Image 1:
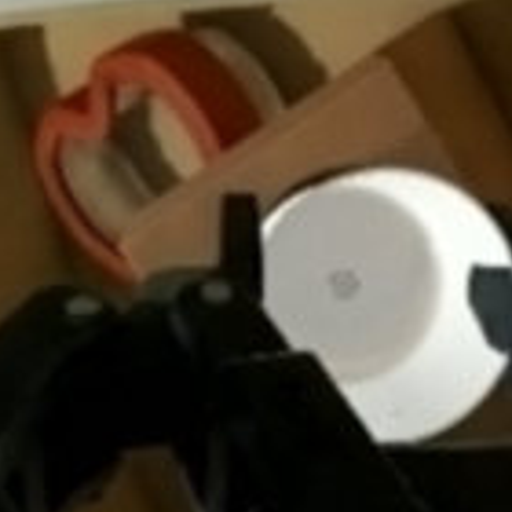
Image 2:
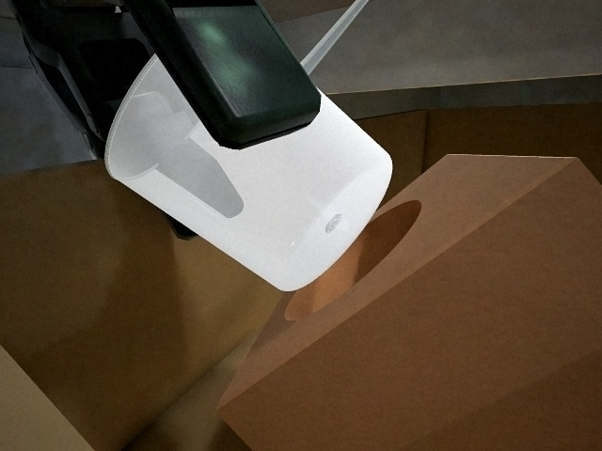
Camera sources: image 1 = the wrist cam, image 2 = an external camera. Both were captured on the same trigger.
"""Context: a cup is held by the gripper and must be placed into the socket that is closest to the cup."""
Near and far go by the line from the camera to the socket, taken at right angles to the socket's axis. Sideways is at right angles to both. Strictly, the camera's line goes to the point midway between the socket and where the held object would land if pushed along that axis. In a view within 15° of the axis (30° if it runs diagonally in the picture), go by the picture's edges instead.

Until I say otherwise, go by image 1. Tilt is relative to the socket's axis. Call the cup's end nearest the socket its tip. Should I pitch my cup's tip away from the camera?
No.
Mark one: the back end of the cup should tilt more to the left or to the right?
left
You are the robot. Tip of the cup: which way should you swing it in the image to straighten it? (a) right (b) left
a
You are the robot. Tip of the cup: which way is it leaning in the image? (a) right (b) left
b
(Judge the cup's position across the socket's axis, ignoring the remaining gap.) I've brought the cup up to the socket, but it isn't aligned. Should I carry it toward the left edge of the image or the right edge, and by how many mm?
The right edge, 3.6 mm
